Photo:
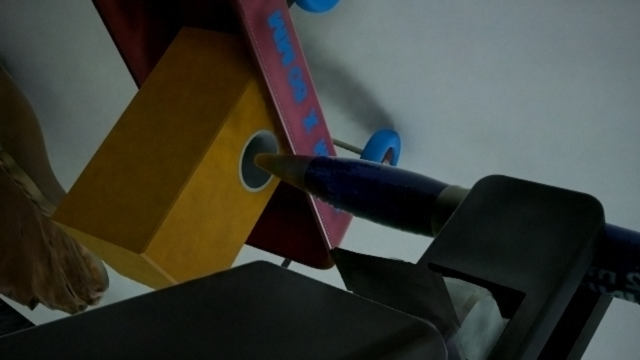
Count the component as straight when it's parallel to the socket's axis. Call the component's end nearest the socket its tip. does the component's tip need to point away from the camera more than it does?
no
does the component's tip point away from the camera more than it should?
yes
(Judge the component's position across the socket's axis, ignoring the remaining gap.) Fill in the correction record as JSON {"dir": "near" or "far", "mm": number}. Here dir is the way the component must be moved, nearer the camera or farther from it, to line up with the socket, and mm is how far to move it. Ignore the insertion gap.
{"dir": "far", "mm": 9.0}
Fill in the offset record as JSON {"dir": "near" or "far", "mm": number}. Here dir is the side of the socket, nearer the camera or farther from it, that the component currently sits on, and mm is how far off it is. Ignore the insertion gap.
{"dir": "near", "mm": 9.0}
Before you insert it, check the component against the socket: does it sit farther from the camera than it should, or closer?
Closer
